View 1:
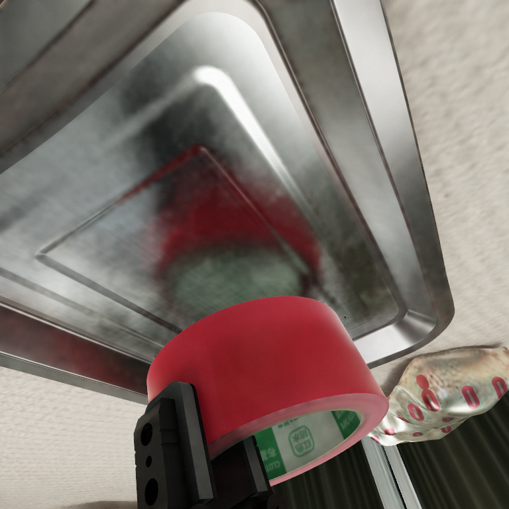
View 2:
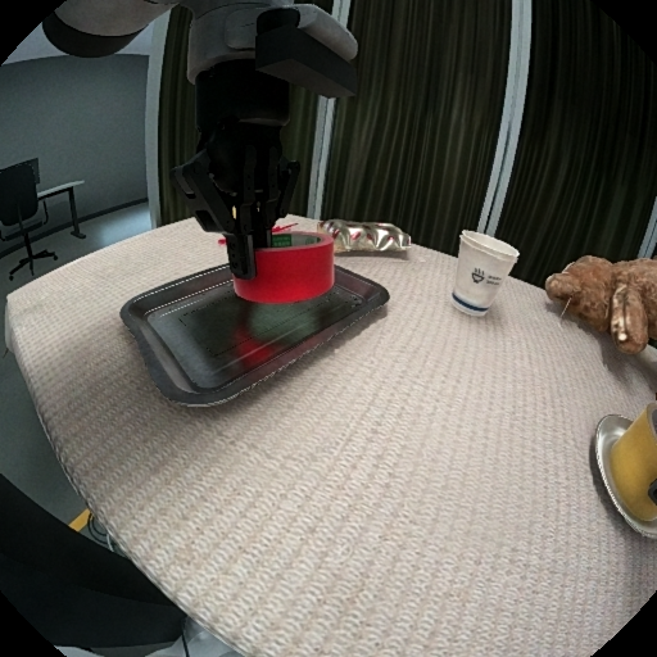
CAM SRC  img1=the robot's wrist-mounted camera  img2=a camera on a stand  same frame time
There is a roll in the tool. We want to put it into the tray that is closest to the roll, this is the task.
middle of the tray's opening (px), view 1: [234, 317]
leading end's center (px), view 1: [250, 363]
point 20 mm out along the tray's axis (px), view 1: [241, 357]
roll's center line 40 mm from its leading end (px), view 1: [277, 445]
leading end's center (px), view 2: [283, 282]
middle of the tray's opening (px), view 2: [257, 296]
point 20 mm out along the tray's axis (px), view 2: [257, 278]
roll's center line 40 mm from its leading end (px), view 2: [281, 244]
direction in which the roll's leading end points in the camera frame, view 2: [0.00, 0.87, 0.50]
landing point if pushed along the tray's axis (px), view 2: [283, 291]
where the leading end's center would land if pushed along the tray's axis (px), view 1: [246, 344]

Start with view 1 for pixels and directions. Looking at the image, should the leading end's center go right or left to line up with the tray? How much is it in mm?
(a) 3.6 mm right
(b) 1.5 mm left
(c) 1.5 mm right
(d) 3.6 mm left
d

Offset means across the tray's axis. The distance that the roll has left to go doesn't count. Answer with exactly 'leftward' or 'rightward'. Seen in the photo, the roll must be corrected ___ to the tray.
leftward

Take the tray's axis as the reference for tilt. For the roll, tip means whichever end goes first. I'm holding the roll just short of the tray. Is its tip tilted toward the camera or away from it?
Away from the camera.

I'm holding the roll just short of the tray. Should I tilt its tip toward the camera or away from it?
Toward the camera.

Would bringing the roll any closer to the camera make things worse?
No
